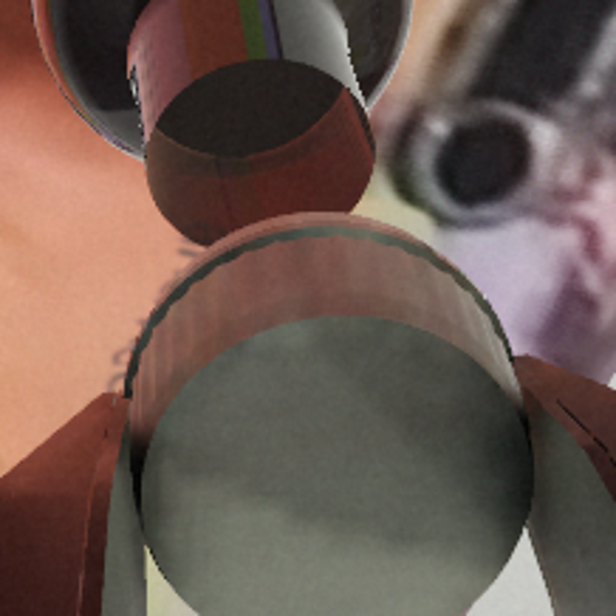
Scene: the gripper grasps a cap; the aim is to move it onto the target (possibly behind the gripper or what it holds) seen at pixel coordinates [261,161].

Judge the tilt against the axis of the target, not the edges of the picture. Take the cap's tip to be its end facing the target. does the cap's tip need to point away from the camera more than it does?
no
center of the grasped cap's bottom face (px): (314, 377)
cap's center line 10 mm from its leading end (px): (326, 436)
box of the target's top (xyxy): [144, 58, 376, 256]
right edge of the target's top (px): (375, 135)
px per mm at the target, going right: 10.6
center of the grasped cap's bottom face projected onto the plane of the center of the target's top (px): (266, 164)
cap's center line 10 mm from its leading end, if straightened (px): (333, 461)
